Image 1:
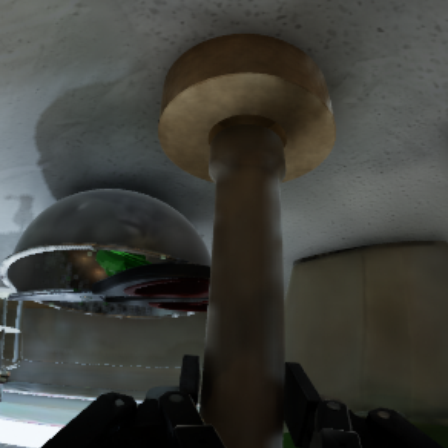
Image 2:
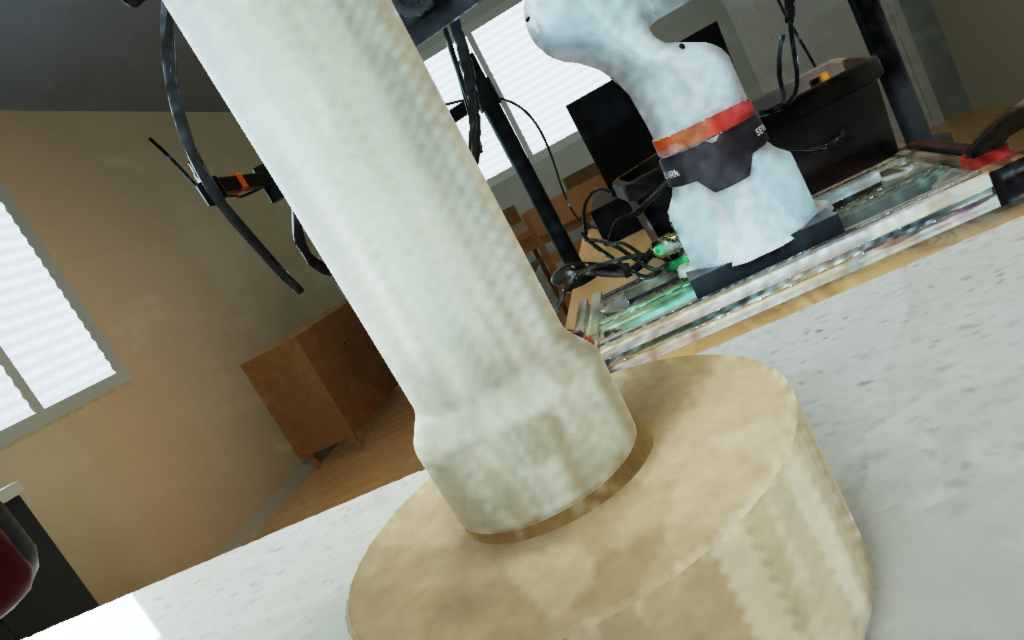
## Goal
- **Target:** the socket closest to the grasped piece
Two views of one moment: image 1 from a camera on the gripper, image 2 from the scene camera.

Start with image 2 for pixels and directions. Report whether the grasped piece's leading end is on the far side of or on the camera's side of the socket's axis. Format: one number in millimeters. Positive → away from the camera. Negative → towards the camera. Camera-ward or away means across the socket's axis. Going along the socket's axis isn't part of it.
-2.6
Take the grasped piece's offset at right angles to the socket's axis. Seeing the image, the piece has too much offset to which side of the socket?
The left
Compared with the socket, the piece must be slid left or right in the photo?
Right
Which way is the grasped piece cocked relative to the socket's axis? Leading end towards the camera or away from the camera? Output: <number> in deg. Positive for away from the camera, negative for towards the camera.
-1.1
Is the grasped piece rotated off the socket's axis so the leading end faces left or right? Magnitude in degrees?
right, 0.5 deg
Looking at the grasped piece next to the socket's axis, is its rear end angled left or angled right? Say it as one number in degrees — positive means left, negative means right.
0.5
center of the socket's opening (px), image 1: [247, 140]
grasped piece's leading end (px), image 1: [247, 146]
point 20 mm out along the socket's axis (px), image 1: [248, 168]
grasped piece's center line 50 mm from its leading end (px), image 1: [247, 224]
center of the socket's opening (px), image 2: [556, 475]
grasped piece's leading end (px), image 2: [548, 474]
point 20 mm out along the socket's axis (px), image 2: [510, 392]
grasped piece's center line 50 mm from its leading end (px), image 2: [424, 254]
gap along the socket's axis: 2.0 mm
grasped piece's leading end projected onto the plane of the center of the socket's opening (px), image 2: [553, 482]
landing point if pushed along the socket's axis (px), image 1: [246, 143]
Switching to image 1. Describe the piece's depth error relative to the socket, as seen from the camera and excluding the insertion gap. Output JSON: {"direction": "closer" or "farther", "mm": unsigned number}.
{"direction": "farther", "mm": 2.9}
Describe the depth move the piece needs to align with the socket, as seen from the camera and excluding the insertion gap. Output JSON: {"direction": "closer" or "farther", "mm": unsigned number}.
{"direction": "closer", "mm": 2.9}
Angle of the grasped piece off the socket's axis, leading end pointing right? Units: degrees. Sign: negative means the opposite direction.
0.8
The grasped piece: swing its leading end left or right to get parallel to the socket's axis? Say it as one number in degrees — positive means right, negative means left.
-0.8
